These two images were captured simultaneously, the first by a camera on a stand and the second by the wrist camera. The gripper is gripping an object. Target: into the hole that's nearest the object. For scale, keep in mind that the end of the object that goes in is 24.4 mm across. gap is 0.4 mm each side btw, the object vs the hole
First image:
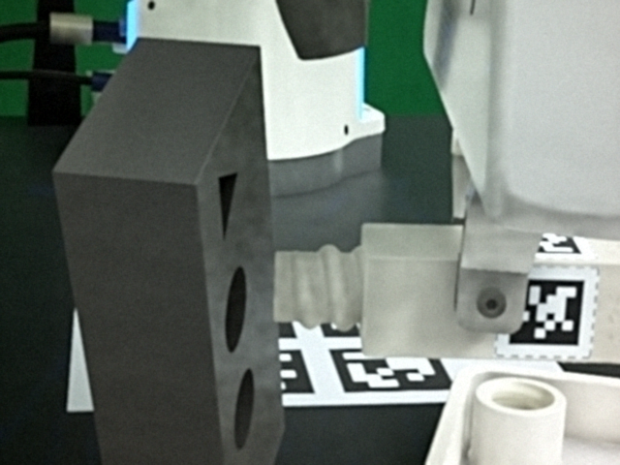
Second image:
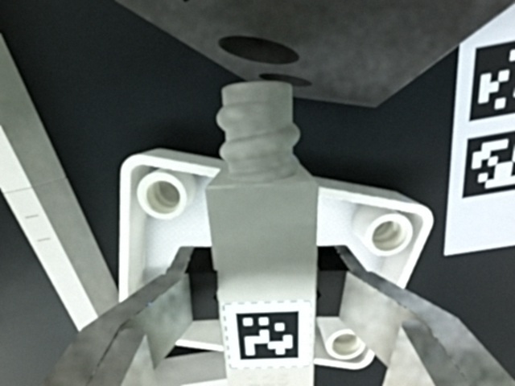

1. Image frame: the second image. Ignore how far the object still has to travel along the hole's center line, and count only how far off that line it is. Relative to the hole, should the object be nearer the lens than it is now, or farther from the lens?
Farther
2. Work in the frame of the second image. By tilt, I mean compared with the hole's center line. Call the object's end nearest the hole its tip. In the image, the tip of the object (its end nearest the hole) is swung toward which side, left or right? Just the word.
left
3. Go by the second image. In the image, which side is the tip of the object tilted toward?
Left
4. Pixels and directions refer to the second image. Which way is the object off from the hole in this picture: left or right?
right
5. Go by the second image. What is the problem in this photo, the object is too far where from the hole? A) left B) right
B
